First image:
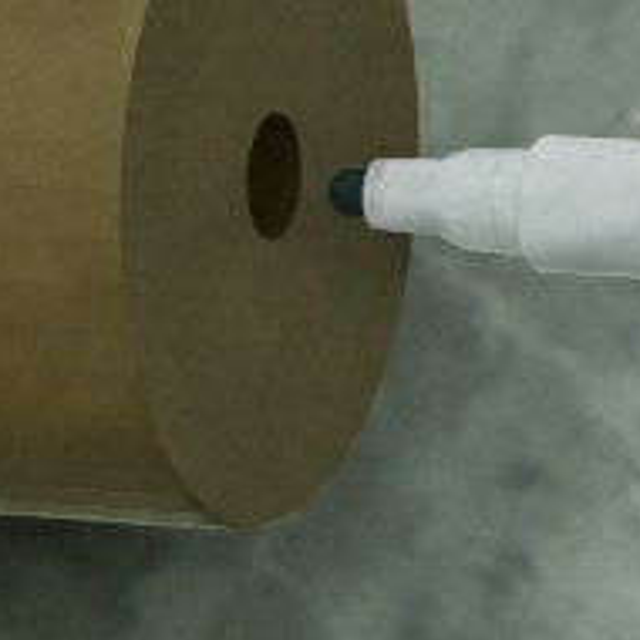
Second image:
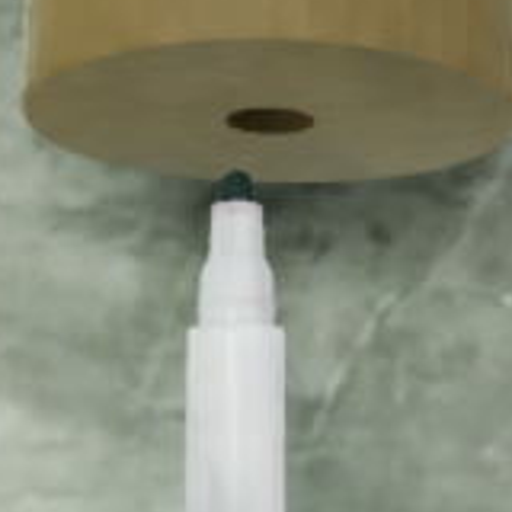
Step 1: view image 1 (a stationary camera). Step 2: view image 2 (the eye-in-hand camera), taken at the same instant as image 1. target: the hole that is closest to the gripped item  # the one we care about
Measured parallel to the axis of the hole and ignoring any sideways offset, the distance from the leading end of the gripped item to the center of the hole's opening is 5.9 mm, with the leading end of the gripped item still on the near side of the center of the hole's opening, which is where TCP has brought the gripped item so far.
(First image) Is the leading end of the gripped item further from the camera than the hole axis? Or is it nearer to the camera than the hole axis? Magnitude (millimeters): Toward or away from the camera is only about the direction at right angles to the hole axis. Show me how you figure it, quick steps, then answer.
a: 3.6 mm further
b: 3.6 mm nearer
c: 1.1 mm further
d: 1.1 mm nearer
The first image: leading end at [328, 191], hole at [274, 176]
The second image: leading end at [237, 171], hole at [270, 121]
Let g be the gap along the axis, d the offset away from the first image's camera, and s the offset downward in the first image
s ≈ 0.8 mm
In the first image it looks 3.8 mm out along the axis: 0.91 g + 0.43 d = 3.8
In the second image it looks -3.0 mm across the axis (right is positive): 0.67 d - 0.74 s = -3.0
Solving: g = 5.9 mm, d = -3.6 mm
So: b
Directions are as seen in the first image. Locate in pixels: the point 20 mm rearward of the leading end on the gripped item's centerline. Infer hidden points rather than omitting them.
[601, 206]
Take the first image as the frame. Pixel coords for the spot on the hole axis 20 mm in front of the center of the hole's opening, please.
[540, 191]
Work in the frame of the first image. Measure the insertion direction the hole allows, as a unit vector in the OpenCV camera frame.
[-0.91, -0.07, 0.41]
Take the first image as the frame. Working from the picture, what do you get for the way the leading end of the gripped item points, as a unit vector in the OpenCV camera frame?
[-0.92, -0.07, 0.39]
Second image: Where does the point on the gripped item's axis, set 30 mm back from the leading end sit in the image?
[235, 479]
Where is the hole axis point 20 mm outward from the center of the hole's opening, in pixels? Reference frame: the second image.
[265, 318]
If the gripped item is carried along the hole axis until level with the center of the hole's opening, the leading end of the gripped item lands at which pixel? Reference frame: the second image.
[238, 114]
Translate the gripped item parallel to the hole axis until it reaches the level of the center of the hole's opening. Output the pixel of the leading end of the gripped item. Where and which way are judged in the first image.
[250, 186]
